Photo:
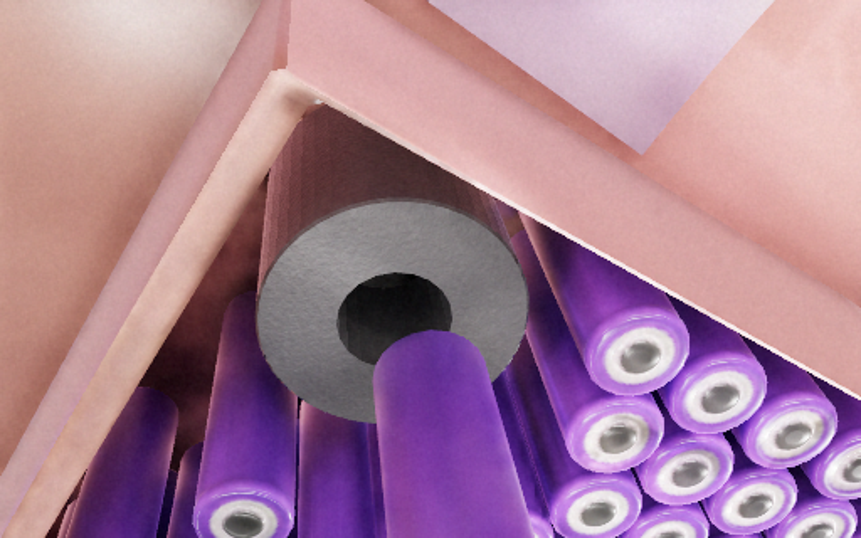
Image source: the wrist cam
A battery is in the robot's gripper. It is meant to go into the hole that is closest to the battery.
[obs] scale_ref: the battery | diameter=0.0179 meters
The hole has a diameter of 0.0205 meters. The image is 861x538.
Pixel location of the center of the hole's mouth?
(394, 321)

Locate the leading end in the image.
(429, 373)

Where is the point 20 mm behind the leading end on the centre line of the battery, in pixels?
(445, 462)

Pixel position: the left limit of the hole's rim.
(337, 331)

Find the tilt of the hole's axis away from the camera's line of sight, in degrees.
36 degrees

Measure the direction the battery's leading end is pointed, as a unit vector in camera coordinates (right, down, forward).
[-0.12, -0.51, 0.85]

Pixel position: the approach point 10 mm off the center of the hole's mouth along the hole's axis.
(399, 356)

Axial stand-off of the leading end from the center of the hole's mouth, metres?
0.0182 m

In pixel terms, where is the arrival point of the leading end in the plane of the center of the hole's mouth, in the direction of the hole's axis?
(417, 308)

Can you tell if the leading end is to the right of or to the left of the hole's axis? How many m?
Right, 0.0043 m

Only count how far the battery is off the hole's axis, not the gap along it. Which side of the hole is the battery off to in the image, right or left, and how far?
Right, 4.3 mm

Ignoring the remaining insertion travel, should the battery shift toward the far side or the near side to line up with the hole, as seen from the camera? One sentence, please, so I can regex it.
It should shift toward the far side.

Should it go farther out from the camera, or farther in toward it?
Farther out from the camera, 2.0 mm.

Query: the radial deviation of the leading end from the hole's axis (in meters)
0.0047 m

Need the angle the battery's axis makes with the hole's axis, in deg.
1 degree
